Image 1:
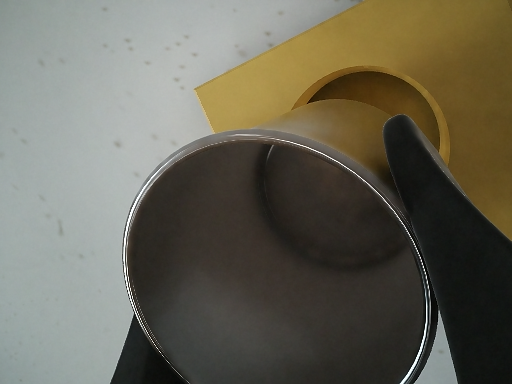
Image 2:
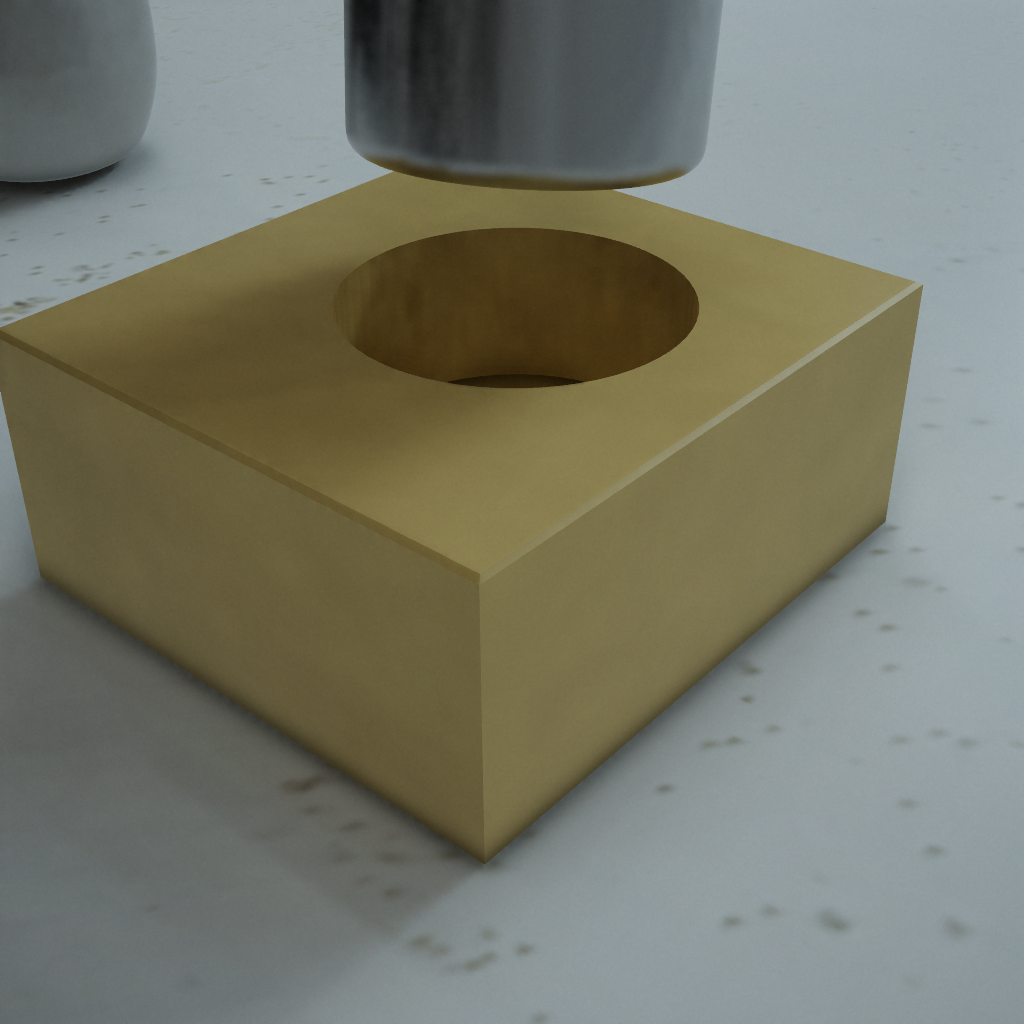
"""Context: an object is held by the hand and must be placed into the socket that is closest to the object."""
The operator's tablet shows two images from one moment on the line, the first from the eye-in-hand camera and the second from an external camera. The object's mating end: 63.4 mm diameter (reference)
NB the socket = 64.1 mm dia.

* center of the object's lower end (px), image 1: [338, 186]
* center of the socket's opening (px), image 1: [361, 150]
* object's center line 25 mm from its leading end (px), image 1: [322, 209]
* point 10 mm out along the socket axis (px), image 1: [361, 152]
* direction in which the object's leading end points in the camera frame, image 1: [0.35, -0.29, 0.89]
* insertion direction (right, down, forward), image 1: [0.24, -0.17, 0.96]
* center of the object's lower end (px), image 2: [525, 157]
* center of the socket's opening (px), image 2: [515, 299]
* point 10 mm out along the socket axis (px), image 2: [515, 246]
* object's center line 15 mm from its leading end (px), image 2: [529, 69]
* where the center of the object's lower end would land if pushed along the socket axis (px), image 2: [524, 269]
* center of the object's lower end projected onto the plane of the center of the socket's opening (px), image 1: [342, 178]
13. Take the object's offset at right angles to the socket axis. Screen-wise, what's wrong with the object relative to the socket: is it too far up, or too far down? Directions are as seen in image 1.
It's too far down on the screen.
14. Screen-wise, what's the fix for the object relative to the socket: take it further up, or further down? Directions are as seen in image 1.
Take it further up on the screen.
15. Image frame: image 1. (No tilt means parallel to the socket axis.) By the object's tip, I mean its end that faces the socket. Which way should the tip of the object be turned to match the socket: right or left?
Left
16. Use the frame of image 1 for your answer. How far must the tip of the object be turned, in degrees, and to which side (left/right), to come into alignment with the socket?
7 degrees, left
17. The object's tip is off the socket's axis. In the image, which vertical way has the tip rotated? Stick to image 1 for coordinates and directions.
Up
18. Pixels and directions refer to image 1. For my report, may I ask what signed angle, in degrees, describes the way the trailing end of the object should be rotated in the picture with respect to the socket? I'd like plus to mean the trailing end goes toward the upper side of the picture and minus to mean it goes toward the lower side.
+8°
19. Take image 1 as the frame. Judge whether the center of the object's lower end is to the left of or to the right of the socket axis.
left
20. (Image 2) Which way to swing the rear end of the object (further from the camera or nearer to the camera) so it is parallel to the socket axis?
nearer
